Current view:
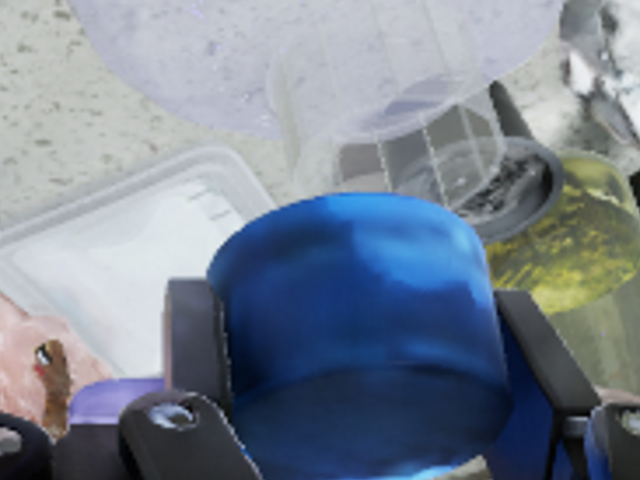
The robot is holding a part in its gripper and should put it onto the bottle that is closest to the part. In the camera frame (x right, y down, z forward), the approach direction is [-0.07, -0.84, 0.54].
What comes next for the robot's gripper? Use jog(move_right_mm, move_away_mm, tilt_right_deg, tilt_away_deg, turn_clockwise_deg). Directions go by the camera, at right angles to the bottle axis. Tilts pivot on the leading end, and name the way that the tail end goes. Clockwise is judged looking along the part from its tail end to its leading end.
jog(12.2, 8.3, 4, 1, 0)
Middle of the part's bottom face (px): [344, 272]
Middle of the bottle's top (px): [399, 166]
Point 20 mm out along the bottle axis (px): [426, 269]
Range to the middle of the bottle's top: 18.9 cm
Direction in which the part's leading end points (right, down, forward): [0.01, -0.85, 0.53]
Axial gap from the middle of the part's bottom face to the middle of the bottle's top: 22.1 mm
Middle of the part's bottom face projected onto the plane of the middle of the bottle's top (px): [318, 154]
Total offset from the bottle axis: 14.8 mm
